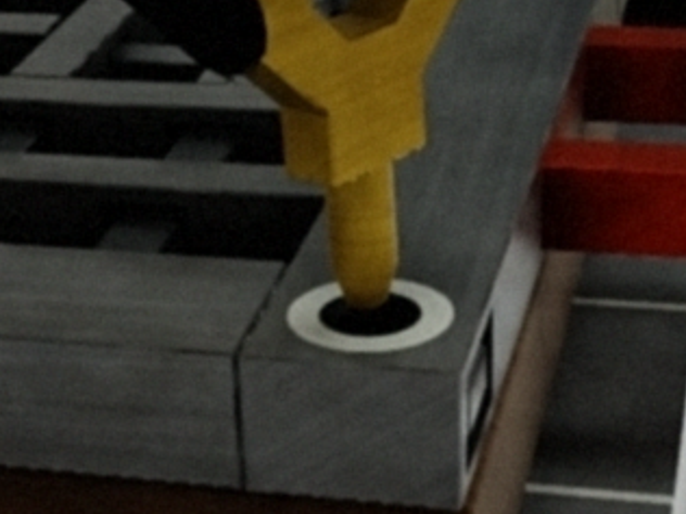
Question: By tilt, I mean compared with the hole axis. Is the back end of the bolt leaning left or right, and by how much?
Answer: Left, 3°

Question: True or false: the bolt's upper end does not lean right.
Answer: true

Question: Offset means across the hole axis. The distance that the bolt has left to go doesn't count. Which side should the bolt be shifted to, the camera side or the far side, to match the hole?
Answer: The far side, 0.9 mm.

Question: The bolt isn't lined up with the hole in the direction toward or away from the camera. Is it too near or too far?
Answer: Too near

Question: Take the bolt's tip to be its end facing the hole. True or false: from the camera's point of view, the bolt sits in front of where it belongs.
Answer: True
